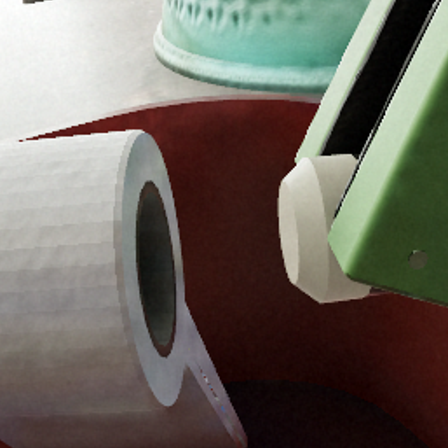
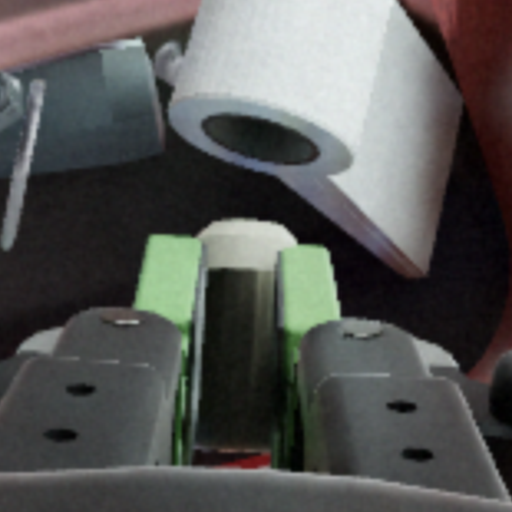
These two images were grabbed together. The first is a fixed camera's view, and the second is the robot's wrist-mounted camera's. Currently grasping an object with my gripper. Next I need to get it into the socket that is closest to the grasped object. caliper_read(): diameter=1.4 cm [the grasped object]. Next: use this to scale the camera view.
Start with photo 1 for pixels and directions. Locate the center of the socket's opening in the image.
[157, 269]
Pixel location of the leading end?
[288, 232]
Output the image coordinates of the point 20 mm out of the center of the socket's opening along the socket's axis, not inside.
[361, 251]
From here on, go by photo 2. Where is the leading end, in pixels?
[247, 227]
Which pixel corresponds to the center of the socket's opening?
[260, 140]
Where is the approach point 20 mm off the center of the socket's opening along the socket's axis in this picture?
[222, 276]
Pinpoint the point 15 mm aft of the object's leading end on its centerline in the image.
[241, 339]
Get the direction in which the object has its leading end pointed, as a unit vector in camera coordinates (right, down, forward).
[0.07, -0.94, 0.33]
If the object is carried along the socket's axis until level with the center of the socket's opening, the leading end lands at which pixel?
[271, 138]
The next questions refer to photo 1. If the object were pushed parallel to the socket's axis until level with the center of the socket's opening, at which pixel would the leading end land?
[156, 243]
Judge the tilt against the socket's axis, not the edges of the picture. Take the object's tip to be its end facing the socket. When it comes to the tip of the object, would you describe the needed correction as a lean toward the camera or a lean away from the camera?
Away
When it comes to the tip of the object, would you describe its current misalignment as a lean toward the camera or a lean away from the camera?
Toward
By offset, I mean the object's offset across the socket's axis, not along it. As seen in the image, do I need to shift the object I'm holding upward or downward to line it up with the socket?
downward
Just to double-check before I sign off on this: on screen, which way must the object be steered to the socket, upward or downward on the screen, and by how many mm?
Downward, 2.4 mm
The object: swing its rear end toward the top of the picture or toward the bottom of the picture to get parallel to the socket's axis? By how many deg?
1 degree down
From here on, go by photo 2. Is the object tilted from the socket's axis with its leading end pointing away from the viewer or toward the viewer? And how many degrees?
5 degrees toward
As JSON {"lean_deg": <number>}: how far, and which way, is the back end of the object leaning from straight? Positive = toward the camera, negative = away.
{"lean_deg": -5}
